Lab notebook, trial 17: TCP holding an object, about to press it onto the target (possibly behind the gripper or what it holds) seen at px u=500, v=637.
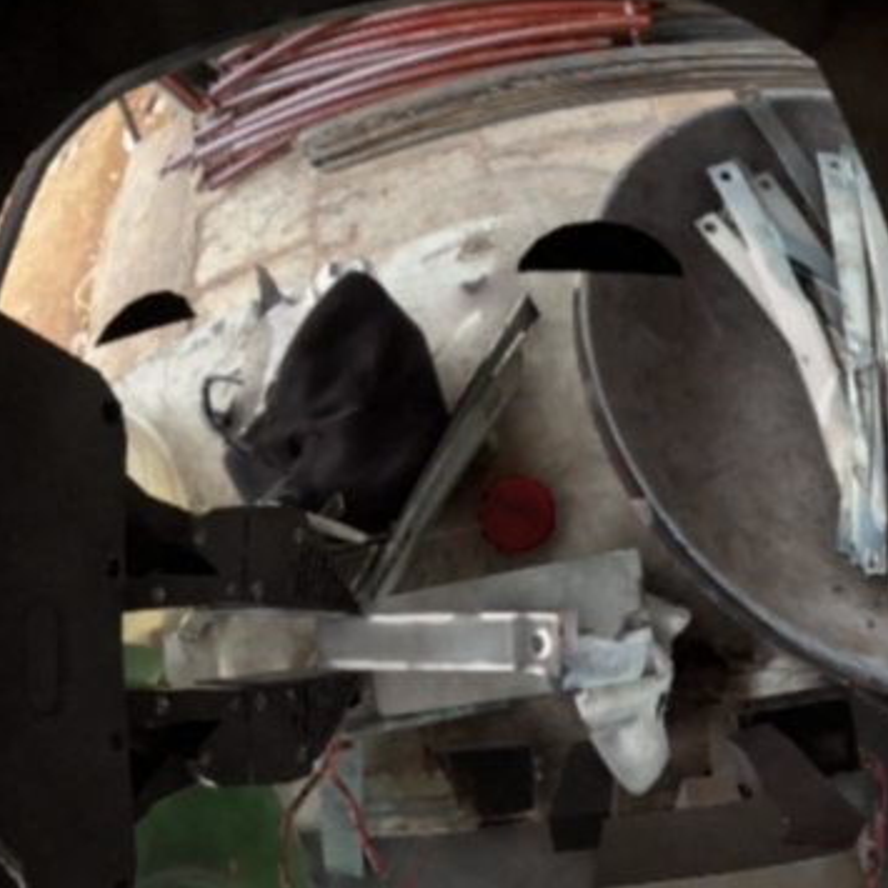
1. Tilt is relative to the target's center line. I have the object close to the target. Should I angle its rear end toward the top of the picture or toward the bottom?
Top

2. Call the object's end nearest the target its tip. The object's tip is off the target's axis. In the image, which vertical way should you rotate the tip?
Down

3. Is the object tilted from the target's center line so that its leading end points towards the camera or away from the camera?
away

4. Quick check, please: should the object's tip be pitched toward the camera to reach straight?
Yes

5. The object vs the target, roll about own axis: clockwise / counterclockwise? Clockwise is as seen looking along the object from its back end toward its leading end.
clockwise

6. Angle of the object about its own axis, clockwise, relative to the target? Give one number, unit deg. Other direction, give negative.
9

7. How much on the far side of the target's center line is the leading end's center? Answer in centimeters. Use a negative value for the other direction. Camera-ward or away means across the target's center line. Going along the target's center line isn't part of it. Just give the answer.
1.18

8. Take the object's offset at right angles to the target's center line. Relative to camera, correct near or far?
Near
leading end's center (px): [465, 631]
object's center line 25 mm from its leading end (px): [455, 636]
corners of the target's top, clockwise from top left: [358, 602], [637, 547], [659, 675], [380, 717]
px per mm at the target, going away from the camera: 2.3

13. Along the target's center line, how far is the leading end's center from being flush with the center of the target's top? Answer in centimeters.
Hard to tell from nearly end-on: probably 0.50 to 3.10 cm. A look from the side would settle it.
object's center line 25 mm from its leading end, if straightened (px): [446, 635]
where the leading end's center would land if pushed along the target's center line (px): [471, 630]
